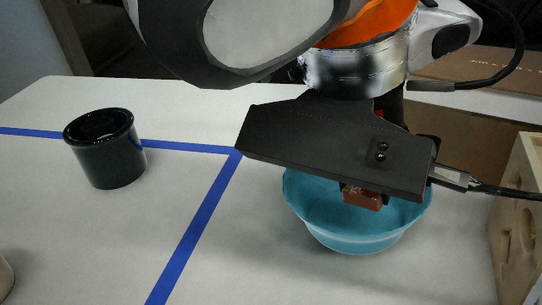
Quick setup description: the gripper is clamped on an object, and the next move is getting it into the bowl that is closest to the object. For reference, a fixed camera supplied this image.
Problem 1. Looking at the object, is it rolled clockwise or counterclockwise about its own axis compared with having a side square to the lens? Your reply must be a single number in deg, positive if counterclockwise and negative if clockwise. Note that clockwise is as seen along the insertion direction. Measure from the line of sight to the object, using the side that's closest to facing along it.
-18
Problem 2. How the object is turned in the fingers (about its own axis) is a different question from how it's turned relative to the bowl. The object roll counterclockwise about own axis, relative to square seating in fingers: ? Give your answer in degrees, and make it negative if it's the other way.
-1
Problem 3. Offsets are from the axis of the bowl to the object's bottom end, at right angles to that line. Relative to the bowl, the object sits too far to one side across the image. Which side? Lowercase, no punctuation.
right
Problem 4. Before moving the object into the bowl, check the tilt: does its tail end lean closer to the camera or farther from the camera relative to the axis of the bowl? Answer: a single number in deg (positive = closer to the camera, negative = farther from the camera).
1
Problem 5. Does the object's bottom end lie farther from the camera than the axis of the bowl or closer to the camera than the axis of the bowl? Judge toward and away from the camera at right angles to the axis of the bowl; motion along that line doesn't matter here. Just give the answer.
closer
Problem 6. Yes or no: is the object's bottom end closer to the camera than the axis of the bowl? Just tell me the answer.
yes
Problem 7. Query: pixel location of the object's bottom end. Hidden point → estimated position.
(367, 194)
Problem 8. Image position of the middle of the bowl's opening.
(354, 180)
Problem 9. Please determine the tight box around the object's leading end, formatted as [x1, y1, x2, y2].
[341, 176, 392, 214]
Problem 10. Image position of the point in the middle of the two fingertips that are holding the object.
(366, 193)
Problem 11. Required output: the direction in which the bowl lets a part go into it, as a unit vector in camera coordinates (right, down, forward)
[0.09, 0.80, 0.60]
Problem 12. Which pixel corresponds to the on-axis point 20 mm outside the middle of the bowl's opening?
(355, 167)
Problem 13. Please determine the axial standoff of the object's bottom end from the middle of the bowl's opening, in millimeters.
3.1 mm
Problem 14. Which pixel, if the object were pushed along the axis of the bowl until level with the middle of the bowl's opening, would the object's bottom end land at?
(367, 196)
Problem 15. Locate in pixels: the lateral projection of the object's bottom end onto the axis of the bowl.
(354, 178)
